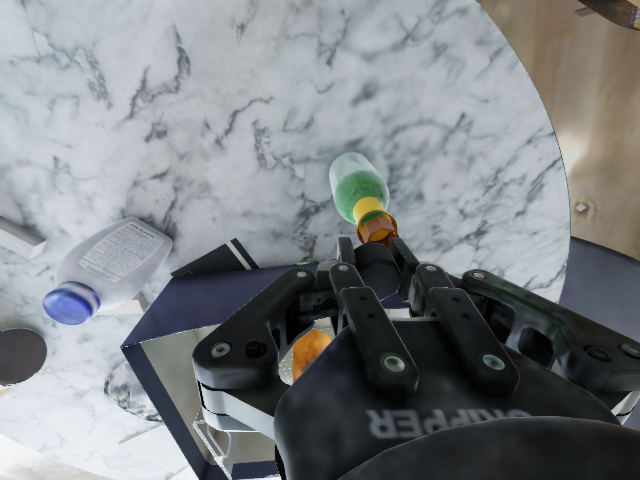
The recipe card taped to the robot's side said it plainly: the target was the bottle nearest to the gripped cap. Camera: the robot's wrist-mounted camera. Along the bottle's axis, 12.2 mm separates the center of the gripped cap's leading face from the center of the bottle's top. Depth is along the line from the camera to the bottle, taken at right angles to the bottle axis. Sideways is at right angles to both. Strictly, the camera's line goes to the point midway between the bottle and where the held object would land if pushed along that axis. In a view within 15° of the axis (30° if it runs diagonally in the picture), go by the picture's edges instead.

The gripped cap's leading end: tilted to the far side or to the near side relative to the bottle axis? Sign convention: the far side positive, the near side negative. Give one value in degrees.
1
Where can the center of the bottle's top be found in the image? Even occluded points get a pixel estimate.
(383, 243)
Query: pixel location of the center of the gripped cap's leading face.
(369, 260)
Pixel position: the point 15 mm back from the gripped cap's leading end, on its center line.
(374, 275)
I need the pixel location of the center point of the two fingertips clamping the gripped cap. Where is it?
(367, 251)
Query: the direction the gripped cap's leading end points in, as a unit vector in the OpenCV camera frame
[-0.02, -0.44, 0.90]
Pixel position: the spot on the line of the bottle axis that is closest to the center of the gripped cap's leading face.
(388, 253)
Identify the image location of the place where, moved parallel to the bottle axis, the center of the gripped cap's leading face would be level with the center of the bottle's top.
(366, 250)
